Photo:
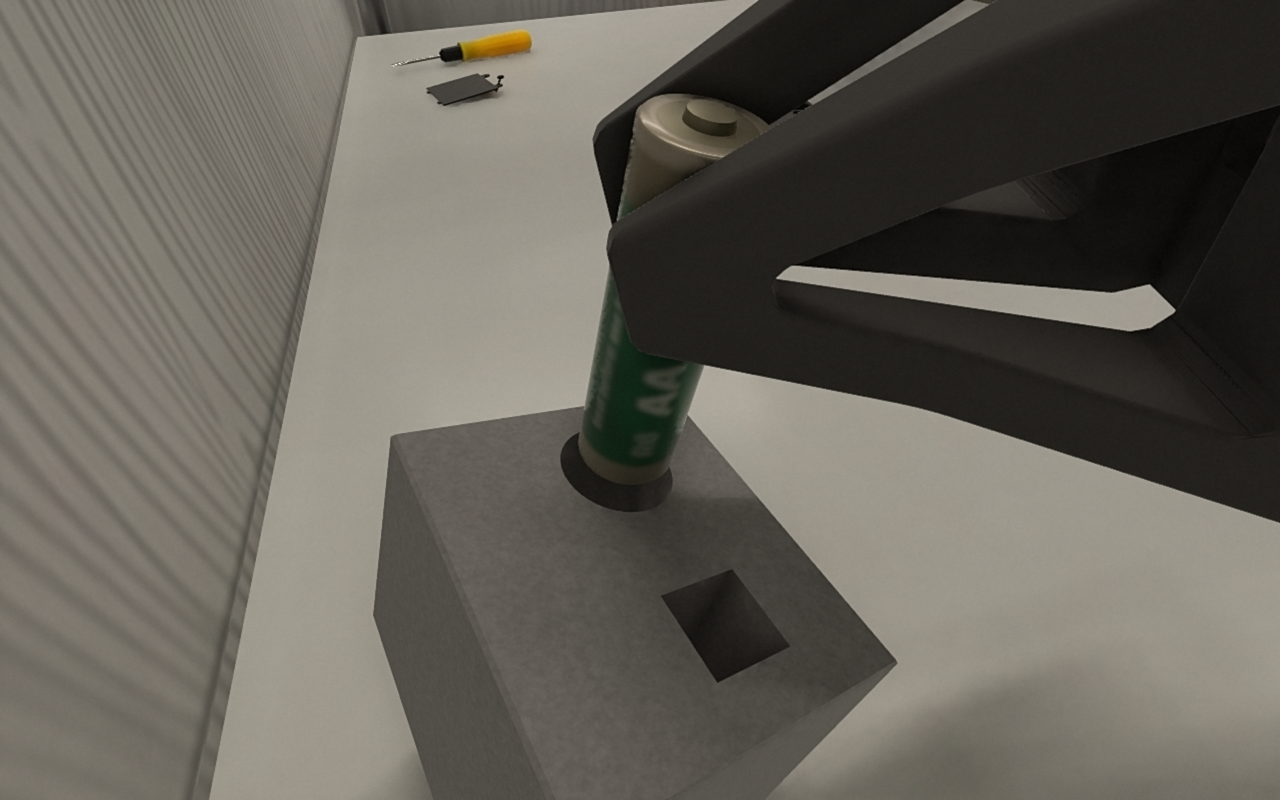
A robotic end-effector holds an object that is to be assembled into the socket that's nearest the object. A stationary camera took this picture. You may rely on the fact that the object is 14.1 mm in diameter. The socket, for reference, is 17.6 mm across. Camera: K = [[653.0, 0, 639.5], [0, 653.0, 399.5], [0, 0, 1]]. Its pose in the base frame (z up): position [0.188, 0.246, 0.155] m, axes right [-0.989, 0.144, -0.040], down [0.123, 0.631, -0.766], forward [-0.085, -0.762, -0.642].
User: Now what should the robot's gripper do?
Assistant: Tilt the object's back end 4° to the right and 10° away from the viewer, pivoting on its leading end. Then guide it straight in.
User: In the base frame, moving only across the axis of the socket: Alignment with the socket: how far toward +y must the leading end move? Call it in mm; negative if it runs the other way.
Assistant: 0
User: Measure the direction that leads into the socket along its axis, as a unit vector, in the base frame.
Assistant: [0.33, 0.00, -0.94]
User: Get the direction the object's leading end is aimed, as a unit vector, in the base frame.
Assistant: [0.20, -0.13, -0.97]
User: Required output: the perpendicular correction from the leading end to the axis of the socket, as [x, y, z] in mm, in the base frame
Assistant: [0.2, 0.1, 0.1]
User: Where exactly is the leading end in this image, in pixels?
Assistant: [625, 449]
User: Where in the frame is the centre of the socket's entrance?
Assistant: [617, 467]
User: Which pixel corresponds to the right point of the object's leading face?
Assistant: [670, 464]
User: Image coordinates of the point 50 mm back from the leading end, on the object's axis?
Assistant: [712, 113]
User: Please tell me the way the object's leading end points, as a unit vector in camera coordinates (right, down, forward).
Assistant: [-0.18, 0.69, 0.70]
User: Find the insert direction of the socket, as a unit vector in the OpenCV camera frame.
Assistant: [-0.29, 0.76, 0.58]
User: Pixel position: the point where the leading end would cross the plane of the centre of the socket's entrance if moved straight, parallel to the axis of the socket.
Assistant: [618, 467]
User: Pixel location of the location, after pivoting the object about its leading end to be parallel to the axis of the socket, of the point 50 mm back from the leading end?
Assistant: [759, 103]
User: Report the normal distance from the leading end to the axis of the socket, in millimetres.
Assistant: 0 mm
